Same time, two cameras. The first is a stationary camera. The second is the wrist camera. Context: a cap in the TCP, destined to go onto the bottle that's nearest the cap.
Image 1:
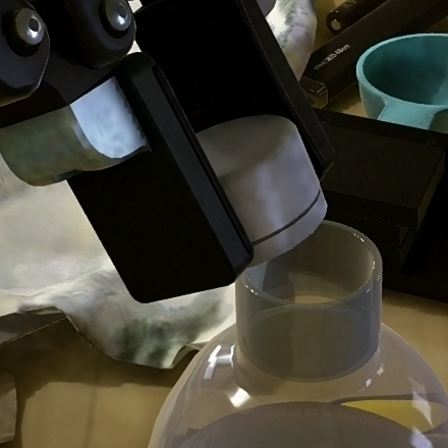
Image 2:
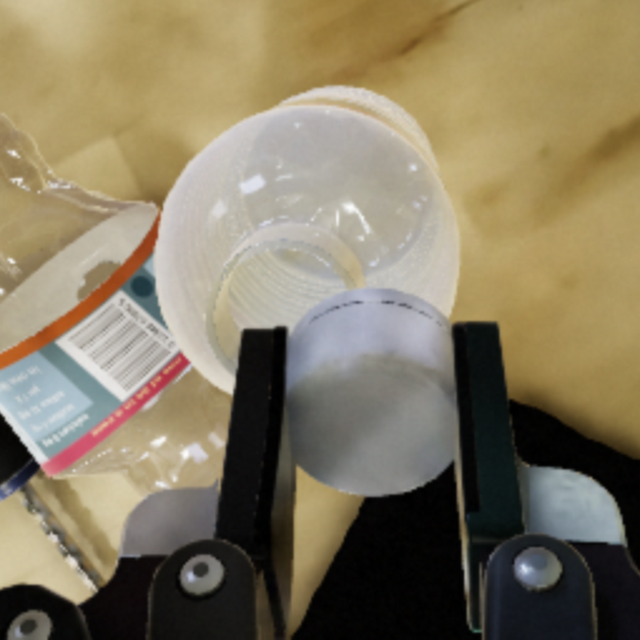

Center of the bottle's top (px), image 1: [308, 260]
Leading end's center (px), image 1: [251, 232]
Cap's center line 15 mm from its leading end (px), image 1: [218, 151]
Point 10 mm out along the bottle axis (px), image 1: [309, 213]
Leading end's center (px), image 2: [374, 359]
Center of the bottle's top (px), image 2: [283, 317]
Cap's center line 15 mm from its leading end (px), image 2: [372, 427]
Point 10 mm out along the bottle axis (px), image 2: [276, 332]
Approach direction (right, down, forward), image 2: [0.03, -0.04, 1.00]
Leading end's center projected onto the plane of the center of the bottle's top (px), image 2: [376, 334]
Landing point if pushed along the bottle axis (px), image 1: [252, 305]

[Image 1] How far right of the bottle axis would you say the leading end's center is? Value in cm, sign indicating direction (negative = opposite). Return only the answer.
-0.96

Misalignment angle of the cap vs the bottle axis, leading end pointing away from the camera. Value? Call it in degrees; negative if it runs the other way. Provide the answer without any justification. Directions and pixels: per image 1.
-11

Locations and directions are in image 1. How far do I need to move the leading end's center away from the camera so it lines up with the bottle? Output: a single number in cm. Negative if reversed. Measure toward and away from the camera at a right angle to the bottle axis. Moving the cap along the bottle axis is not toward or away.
1.21

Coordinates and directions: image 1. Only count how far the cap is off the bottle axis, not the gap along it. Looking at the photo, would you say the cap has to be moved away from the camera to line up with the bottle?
Yes

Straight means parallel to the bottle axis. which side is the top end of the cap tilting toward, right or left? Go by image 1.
left

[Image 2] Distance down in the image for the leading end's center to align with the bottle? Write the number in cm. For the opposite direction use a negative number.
-0.28

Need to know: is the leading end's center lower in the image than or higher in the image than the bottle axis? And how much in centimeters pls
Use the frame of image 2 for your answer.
Lower, 0.28 cm

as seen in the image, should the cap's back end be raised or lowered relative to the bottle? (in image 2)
it should be raised.

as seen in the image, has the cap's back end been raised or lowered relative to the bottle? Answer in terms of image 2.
it's been lowered.
